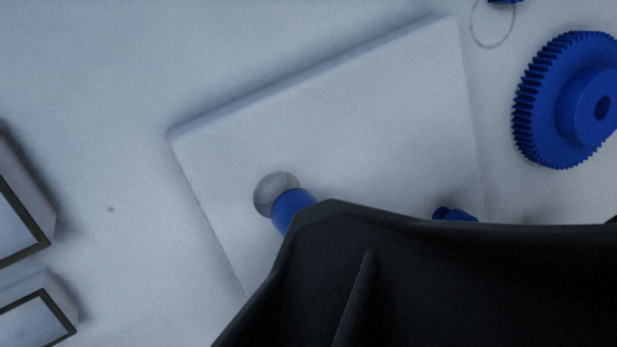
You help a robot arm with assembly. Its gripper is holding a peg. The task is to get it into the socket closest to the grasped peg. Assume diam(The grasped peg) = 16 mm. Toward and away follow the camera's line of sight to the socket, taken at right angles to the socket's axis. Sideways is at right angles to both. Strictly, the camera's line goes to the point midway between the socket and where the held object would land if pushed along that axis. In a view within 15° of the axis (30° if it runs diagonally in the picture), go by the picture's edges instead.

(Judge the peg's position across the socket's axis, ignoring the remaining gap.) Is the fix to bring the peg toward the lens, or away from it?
Toward the lens, 3.6 mm.
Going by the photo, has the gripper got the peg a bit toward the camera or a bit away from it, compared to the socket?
A bit away from the camera, 3.6 mm.
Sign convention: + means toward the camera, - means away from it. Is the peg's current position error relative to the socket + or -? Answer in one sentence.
The error is -.
